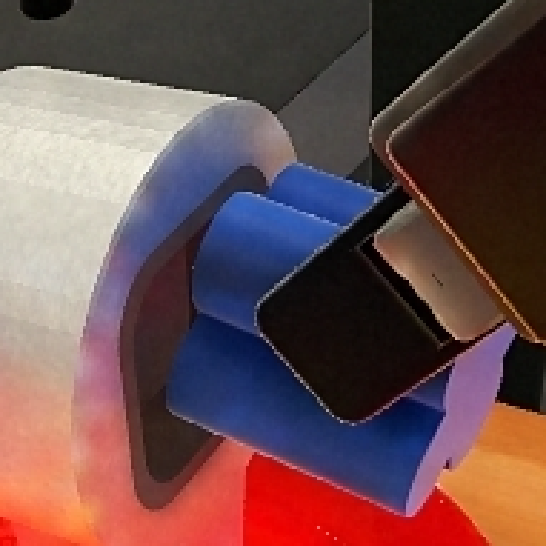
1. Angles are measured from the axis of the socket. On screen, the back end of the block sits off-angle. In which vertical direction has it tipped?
Down

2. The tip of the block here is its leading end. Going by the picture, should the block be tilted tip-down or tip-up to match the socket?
tip-down

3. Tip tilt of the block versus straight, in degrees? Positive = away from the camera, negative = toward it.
-5°

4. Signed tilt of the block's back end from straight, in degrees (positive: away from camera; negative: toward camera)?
+5°

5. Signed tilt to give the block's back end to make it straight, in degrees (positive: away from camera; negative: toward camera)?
-5°

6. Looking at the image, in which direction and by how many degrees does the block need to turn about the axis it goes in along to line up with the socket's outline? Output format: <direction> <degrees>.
counterclockwise 15

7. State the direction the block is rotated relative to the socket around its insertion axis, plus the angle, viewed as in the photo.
clockwise, 15°

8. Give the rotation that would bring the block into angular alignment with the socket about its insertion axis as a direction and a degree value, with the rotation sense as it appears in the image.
anticlockwise 15 deg

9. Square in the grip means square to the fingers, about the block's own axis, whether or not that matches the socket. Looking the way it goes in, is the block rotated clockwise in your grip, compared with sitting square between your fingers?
Yes

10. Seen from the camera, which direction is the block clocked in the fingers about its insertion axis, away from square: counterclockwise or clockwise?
clockwise

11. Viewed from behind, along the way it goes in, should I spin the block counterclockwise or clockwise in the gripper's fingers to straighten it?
counterclockwise

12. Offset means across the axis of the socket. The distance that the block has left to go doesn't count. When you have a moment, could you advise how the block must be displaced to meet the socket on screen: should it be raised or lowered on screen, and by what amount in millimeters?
Lowered, 9 mm

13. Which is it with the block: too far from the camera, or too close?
Too close to the camera, 4 mm.

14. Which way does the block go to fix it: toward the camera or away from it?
Away from the camera, 4 mm.

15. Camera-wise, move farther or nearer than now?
Farther
